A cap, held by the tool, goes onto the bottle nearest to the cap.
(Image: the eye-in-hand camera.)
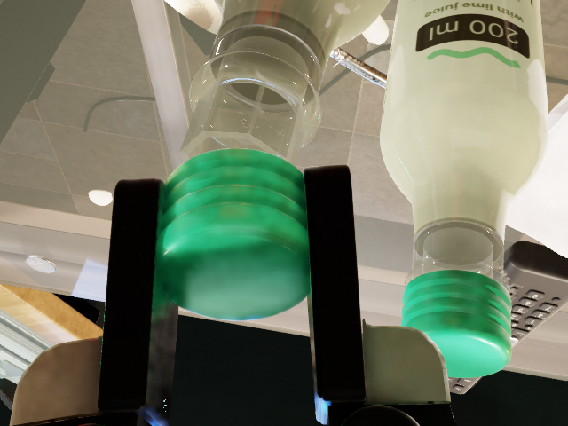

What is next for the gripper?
Swing the cap's rear end 10 deg to the left and 8 deg away from the viewer, pivoting on its leading end. Shift the cap 2.0 mm to the left. Then guide it straight on.
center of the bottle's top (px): (236, 169)
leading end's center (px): (239, 200)
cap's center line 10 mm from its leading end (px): (237, 246)
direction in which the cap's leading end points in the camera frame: [-0.02, -0.76, 0.65]
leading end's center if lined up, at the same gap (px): (227, 198)
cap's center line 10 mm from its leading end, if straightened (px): (225, 248)
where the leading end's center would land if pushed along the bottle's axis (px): (247, 171)
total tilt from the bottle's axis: 13 deg
